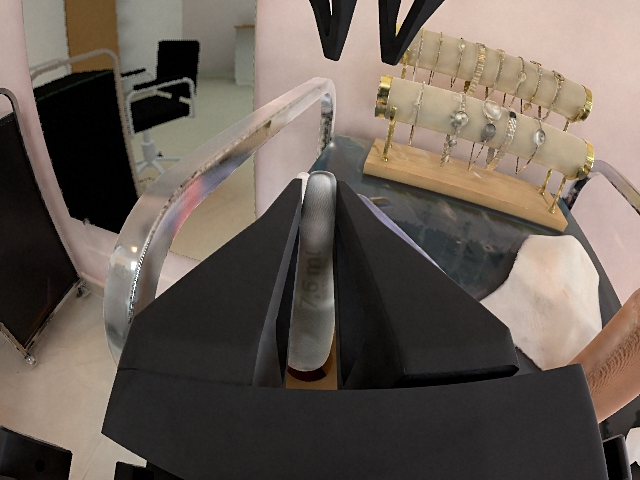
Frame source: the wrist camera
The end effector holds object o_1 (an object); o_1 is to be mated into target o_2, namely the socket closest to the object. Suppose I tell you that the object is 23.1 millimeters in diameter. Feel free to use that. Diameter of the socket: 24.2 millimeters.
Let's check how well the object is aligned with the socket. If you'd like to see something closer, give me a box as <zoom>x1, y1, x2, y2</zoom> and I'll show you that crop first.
<zoom>160, 170, 400, 410</zoom>
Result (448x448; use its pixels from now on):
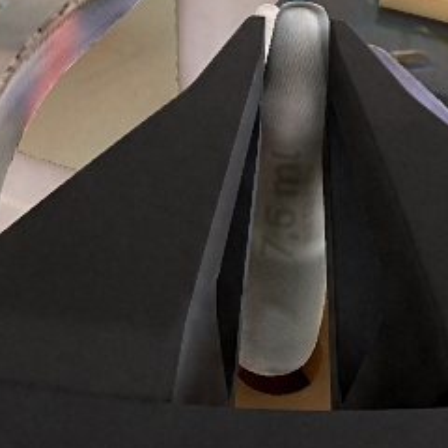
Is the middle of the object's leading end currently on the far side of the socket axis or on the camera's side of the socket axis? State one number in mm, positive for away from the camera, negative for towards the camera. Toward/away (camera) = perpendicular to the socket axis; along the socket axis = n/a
-0.6
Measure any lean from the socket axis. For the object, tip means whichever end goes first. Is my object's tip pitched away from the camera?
No.
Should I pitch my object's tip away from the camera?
Yes.
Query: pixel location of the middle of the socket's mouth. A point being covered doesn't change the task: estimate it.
[276, 353]
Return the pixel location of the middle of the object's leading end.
[270, 345]
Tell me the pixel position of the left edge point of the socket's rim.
[230, 348]
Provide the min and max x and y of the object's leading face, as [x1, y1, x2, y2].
[228, 314, 311, 378]
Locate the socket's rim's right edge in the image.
[323, 358]
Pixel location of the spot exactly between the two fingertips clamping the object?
[295, 44]
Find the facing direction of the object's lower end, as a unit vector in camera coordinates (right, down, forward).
[-0.09, 0.85, 0.53]
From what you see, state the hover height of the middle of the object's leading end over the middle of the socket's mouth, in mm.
5.0
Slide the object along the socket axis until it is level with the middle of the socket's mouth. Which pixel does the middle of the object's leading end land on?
[269, 354]
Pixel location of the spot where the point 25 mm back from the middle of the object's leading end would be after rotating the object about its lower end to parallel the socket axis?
[275, 289]
